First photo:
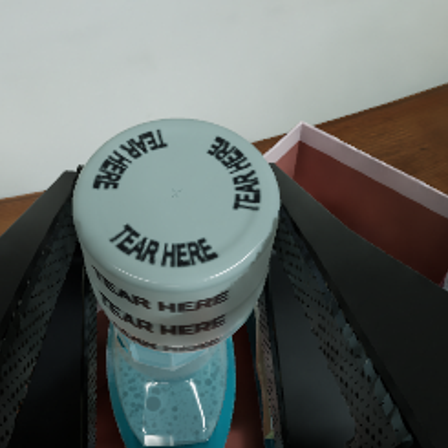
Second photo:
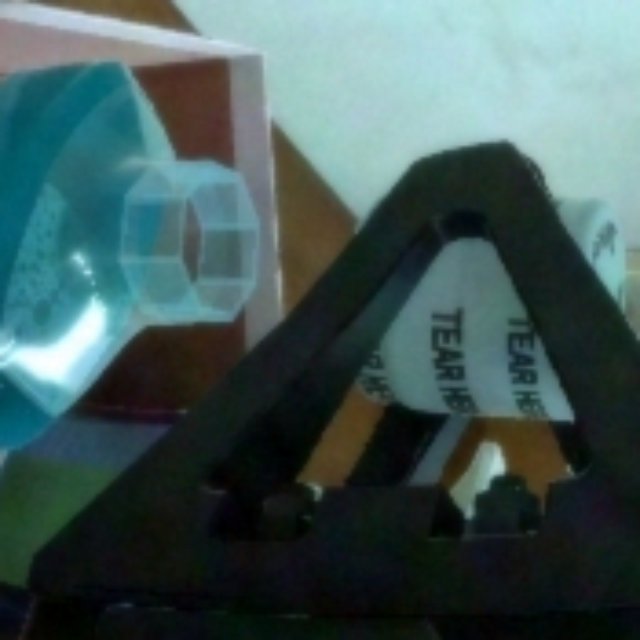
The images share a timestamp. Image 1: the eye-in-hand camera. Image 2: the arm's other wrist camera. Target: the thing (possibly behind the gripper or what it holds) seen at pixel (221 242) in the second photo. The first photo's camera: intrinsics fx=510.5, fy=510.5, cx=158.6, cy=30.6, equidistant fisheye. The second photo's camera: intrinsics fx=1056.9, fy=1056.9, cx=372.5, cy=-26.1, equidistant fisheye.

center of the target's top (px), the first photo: x=164, y=309
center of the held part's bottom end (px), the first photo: x=178, y=279
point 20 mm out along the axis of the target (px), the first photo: x=159, y=270
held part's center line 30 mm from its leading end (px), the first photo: x=176, y=200
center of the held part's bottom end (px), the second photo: x=385, y=295
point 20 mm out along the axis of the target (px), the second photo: x=335, y=240
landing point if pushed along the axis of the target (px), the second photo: x=217, y=295
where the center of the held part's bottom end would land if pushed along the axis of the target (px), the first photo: x=182, y=334

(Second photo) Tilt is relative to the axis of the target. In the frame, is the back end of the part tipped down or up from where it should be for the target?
down

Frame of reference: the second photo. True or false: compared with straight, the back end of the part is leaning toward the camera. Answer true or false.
true

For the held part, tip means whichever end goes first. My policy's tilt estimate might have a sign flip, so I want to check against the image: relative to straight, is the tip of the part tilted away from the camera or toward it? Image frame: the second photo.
The tip is tilted away from the camera.

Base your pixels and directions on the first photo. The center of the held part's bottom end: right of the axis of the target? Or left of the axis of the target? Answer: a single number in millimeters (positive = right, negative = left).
3.7

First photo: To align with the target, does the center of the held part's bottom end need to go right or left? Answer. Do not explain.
left
